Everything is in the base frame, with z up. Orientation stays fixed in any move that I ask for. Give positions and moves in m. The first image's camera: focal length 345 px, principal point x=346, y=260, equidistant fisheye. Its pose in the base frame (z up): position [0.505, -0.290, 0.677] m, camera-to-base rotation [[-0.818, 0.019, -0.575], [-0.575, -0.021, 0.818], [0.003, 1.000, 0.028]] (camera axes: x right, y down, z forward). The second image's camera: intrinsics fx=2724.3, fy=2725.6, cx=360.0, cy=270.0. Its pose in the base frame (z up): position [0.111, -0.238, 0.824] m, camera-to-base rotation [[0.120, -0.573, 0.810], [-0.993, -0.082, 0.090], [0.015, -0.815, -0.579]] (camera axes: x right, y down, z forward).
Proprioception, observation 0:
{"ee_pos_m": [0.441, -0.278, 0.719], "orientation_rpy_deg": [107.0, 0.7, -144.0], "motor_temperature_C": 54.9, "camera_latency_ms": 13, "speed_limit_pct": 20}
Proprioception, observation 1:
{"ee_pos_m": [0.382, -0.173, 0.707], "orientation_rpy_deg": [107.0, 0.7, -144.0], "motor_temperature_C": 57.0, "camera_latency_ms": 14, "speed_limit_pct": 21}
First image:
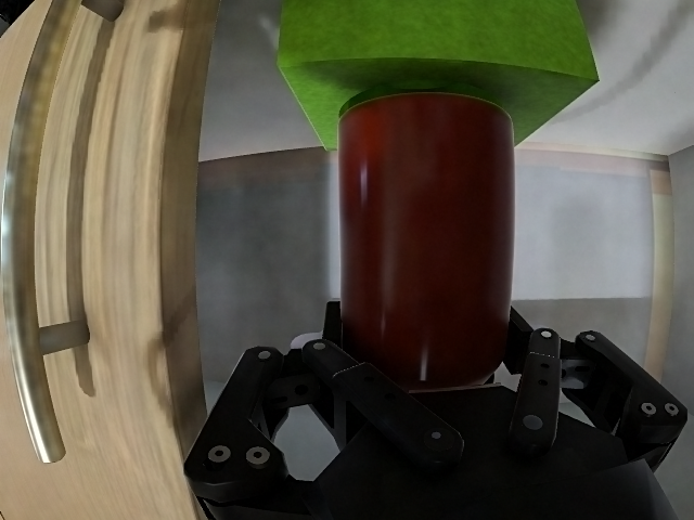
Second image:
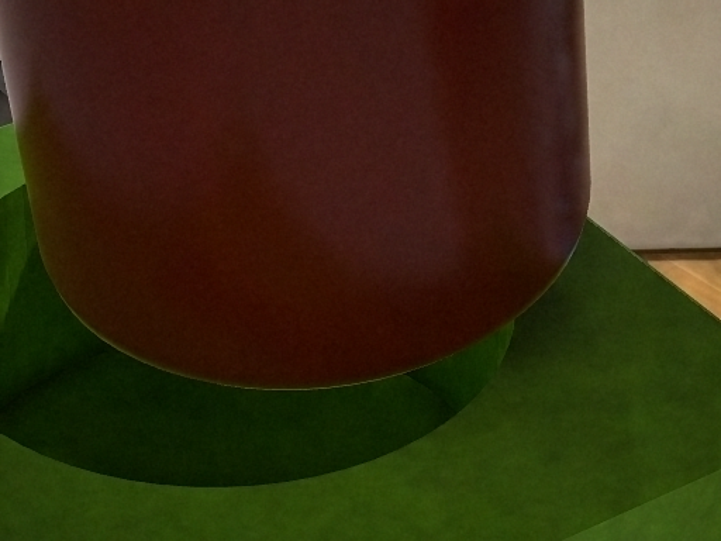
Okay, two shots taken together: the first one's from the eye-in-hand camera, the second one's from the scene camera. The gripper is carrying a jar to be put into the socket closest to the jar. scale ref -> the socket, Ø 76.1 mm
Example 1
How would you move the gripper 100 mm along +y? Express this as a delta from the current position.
[0.000, 0.100, 0.000]

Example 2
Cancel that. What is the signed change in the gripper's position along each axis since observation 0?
[-0.059, 0.105, -0.012]
